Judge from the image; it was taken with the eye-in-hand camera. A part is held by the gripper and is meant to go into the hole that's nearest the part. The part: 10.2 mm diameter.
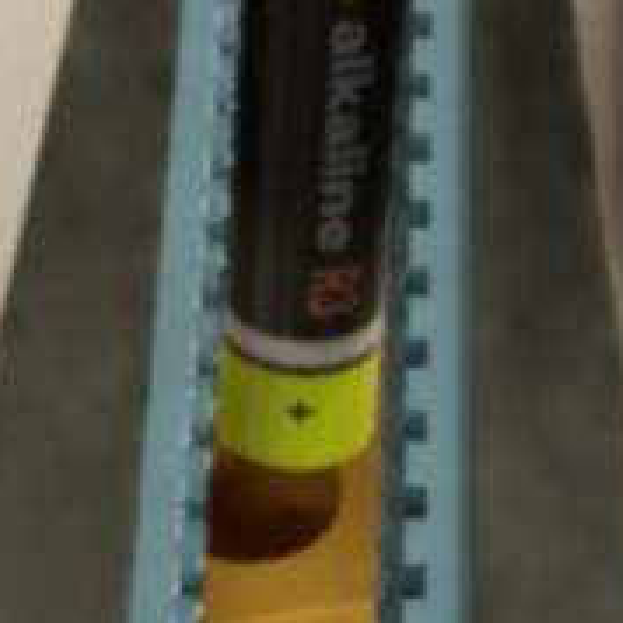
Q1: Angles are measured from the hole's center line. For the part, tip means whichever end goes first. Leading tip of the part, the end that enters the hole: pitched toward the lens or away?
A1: Toward the lens

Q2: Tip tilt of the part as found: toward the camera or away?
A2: As found, the tip is tilted 9.6° toward the camera.

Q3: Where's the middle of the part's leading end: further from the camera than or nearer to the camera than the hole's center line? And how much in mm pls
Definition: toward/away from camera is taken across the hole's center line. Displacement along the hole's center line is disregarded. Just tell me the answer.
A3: 0 mm

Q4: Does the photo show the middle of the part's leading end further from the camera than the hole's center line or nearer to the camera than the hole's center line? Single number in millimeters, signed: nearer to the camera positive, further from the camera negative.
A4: 0

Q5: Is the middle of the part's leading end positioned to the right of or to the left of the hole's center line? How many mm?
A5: 3 mm right
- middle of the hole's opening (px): [243, 486]
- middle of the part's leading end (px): [292, 440]
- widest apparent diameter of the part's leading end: 153 px
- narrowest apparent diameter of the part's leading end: 92 px
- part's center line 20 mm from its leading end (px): [310, 181]
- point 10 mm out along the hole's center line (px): [250, 381]
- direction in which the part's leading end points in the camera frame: [-0.05, 0.85, 0.52]
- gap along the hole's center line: 5 mm
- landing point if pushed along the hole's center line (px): [289, 487]
